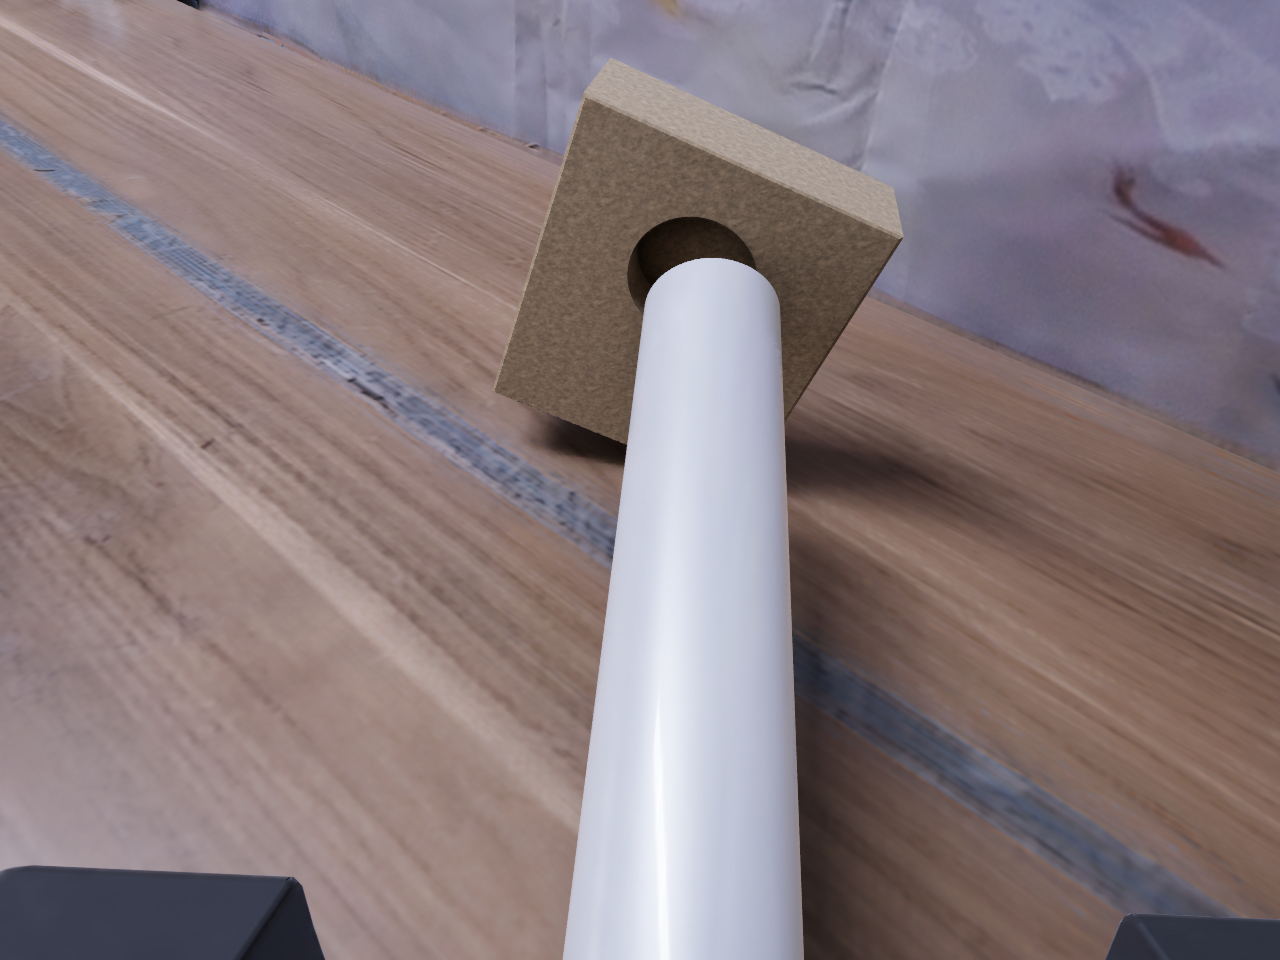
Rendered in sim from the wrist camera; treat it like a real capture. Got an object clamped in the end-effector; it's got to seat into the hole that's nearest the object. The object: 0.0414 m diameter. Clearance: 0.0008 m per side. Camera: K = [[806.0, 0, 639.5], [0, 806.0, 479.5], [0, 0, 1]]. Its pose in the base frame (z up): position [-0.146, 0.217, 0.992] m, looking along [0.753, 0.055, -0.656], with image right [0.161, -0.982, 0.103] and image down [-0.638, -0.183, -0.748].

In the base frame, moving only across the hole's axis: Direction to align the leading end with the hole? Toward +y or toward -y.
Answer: +y

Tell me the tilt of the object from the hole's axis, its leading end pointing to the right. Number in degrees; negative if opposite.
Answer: -5.9

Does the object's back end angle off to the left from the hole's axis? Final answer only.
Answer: no

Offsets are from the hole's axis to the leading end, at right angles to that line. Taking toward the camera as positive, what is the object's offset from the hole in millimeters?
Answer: 2.1 mm

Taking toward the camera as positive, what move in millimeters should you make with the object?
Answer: -2.1 mm

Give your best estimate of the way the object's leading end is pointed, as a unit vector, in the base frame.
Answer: [0.98, 0.09, 0.18]

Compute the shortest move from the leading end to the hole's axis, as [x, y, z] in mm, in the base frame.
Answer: [0.0, 8.5, -1.7]

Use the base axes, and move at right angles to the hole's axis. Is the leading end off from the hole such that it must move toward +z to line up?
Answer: no

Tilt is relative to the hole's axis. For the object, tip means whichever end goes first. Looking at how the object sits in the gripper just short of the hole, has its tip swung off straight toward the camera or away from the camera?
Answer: Its tip has swung 10.3° toward the camera.

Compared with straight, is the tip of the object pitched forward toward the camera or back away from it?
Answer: The tip is pitched forward toward the camera.

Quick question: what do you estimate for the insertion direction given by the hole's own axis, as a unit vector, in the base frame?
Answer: [1.00, 0.00, 0.00]

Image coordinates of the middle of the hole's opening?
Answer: (691, 280)

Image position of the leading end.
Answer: (711, 311)

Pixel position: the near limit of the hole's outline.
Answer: (704, 218)

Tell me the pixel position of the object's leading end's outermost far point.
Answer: (698, 359)

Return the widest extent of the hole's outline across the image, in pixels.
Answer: 131

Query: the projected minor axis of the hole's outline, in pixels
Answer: 120

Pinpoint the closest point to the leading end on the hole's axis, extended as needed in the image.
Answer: (683, 311)

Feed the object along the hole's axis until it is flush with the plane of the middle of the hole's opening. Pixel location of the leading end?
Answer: (717, 280)
